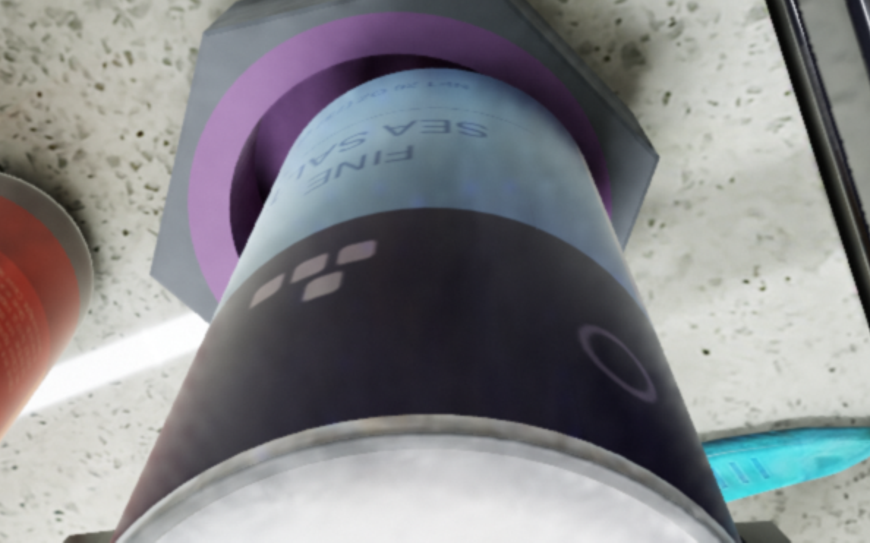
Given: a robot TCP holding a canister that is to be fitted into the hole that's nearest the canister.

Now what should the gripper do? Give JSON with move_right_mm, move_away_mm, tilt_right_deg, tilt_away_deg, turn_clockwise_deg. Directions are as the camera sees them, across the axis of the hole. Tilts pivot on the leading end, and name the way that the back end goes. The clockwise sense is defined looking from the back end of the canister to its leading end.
{"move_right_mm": -9.1, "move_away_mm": -0.3, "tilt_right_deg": -1, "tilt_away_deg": 0, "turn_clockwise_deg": 0}

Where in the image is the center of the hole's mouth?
(401, 217)

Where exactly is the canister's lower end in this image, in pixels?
(435, 223)

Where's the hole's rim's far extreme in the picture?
(392, 365)

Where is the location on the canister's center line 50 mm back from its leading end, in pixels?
(435, 330)

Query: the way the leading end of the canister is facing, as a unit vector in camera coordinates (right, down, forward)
[-0.03, -0.28, 0.96]

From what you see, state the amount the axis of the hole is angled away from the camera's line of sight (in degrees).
26 degrees

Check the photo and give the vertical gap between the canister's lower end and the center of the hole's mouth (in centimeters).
0.17 cm

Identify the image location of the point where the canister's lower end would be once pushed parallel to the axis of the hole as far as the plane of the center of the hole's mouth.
(436, 221)

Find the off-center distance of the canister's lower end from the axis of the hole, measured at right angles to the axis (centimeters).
0.91 cm
